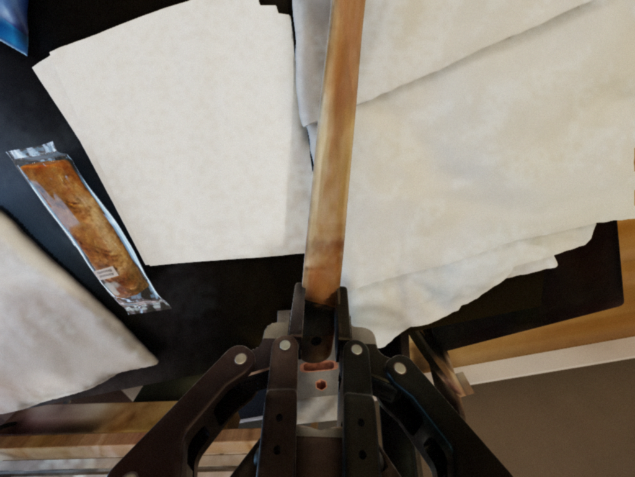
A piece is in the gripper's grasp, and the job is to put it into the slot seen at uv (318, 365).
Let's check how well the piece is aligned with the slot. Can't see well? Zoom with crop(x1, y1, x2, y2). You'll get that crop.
crop(180, 240, 380, 440)
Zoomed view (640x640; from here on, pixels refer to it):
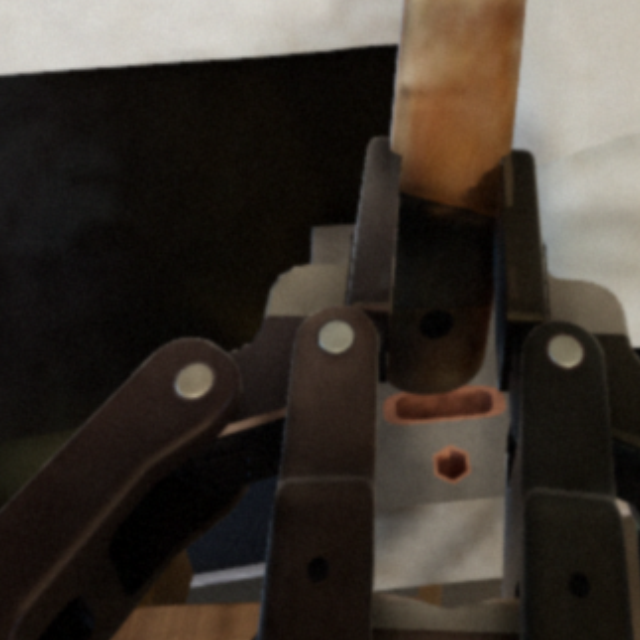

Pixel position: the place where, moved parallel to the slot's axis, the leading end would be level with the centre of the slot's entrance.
[428, 454]

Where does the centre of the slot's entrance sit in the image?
[444, 403]

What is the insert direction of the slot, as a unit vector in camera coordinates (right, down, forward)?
[-0.01, 0.89, 0.45]

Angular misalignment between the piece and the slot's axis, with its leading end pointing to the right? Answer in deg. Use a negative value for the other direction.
-3

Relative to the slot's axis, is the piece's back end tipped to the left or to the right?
right

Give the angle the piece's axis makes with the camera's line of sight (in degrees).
41°

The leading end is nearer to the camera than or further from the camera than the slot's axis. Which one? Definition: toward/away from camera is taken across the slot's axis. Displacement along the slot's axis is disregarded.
nearer

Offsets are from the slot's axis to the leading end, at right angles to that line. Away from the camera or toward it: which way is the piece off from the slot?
toward

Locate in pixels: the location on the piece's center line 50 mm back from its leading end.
[444, 196]

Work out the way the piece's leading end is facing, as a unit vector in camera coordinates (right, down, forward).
[-0.07, 0.91, 0.41]

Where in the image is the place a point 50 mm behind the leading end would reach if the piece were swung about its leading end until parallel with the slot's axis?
[430, 202]

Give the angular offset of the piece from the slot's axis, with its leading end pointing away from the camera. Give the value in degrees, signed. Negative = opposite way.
-2

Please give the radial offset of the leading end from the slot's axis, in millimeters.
13.7 mm
